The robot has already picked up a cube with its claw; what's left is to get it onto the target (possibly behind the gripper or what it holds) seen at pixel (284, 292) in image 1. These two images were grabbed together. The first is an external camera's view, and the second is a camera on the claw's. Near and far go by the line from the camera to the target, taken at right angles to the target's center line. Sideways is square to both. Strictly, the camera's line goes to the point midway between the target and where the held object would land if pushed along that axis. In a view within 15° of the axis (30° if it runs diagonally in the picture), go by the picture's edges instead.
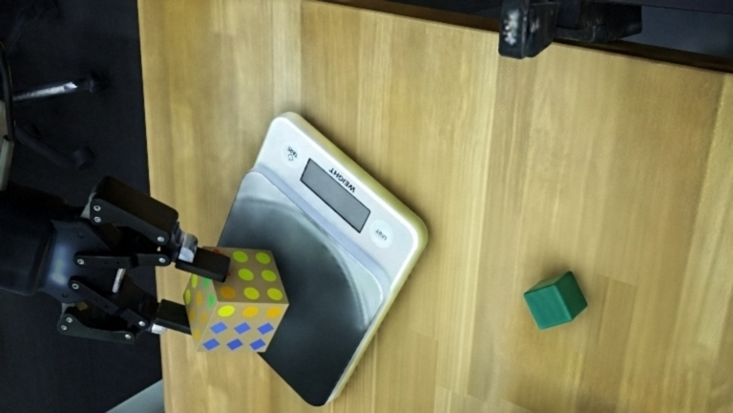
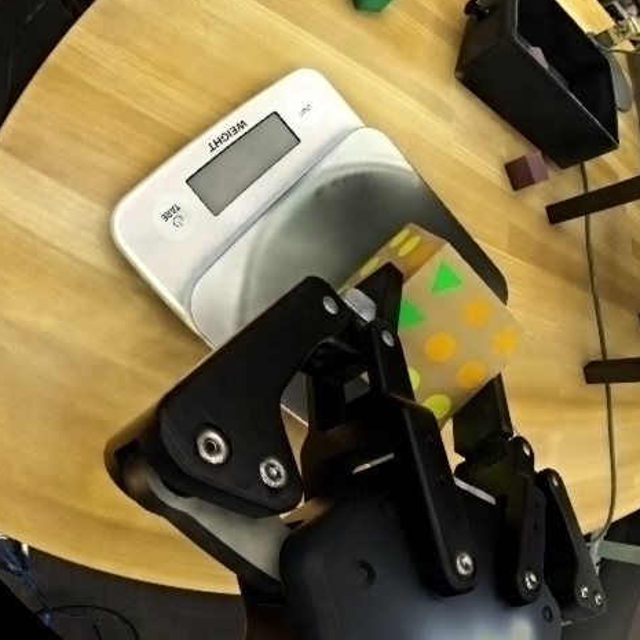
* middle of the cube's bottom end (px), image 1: (268, 300)
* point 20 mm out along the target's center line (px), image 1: (266, 301)
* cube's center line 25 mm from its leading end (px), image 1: (237, 300)
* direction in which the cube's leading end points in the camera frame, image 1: [0.87, 0.08, 0.49]
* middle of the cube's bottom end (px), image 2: (405, 301)
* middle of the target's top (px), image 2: (385, 300)
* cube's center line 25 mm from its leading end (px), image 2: (418, 318)
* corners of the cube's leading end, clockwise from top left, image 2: (324, 301), (409, 221), (479, 298), (402, 371)
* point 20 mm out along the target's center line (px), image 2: (408, 298)
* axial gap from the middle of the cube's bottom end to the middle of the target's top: 17 mm
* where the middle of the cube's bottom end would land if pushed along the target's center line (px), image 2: (386, 303)
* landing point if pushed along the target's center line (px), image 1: (283, 292)
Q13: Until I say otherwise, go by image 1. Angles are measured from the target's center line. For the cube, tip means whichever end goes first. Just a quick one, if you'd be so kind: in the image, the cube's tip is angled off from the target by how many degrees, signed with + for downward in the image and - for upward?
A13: +28°
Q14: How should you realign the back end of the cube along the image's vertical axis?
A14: Tilt it down
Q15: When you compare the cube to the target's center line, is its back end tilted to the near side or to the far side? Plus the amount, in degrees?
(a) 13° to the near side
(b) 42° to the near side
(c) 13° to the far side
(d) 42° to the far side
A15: c
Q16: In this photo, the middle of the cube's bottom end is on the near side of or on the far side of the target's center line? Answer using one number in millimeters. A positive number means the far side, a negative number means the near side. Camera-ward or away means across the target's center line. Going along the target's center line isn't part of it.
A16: 1
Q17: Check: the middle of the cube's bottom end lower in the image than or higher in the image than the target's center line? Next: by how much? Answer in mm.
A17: 0 mm
